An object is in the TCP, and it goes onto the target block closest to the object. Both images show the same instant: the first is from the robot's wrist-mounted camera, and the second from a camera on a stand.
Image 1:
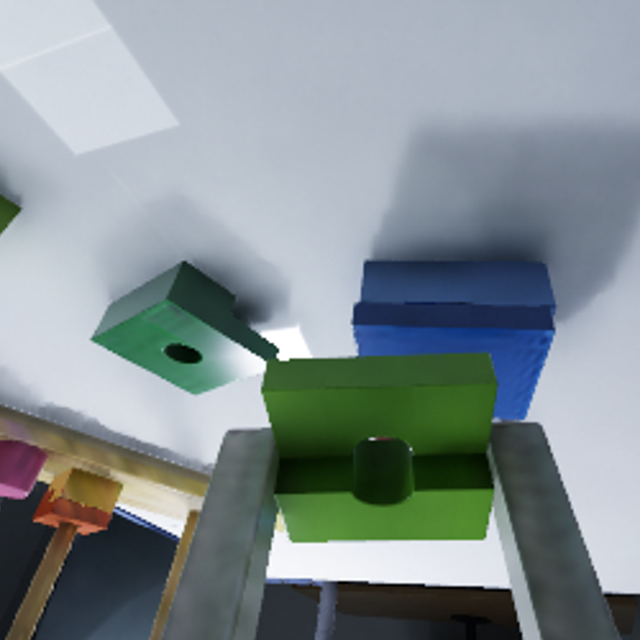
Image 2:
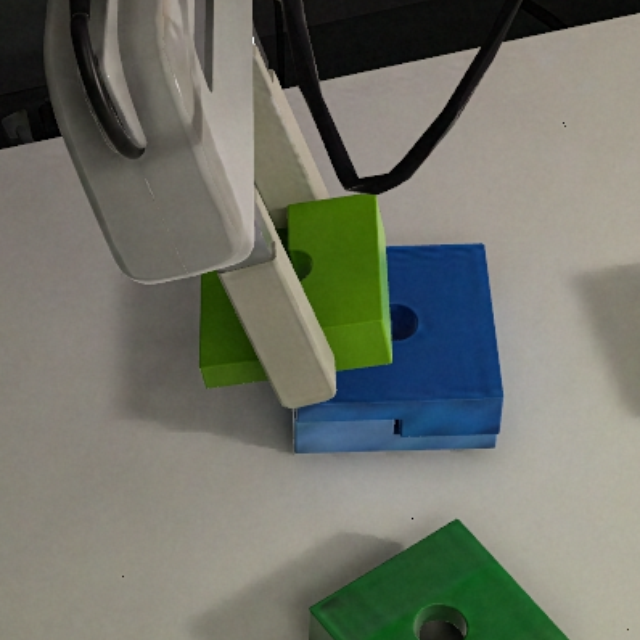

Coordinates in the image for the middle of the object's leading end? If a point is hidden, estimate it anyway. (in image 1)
[381, 423]

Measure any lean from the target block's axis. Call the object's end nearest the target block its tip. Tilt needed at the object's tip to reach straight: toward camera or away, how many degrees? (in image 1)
Toward, 10°

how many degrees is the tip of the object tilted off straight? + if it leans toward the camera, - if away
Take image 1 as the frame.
-10°

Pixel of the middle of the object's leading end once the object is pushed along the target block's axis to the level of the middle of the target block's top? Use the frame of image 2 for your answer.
[297, 375]

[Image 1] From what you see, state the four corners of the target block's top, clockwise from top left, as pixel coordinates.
[349, 324], [557, 329], [526, 420], [366, 412]

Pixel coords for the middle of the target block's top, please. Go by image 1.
[447, 377]

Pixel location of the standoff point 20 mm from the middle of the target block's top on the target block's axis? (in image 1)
[449, 428]

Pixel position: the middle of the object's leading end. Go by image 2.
[297, 310]

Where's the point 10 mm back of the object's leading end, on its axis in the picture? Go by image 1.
[382, 454]

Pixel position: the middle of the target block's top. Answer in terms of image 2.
[393, 321]

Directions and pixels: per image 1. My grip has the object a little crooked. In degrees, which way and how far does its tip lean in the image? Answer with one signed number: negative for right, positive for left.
5°

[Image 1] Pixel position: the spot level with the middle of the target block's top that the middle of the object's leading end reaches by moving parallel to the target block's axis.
[386, 327]

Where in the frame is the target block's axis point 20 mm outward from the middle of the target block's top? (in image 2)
[394, 283]

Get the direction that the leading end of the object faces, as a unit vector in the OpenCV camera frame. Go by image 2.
[0.19, 0.71, 0.68]

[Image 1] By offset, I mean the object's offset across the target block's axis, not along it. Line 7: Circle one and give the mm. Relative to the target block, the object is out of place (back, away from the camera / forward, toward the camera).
Forward, toward the camera, 33.6 mm

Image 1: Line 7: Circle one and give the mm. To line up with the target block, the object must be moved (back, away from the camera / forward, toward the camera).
Back, away from the camera, 33.6 mm

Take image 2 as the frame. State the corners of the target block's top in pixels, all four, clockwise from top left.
[286, 248], [485, 241], [505, 398], [295, 405]

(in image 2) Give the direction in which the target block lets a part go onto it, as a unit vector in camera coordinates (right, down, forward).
[0.00, 0.66, 0.76]

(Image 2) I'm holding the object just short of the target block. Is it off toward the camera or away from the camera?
It's off toward the camera.

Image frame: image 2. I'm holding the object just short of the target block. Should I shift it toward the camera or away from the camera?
I should shift it away from the camera.
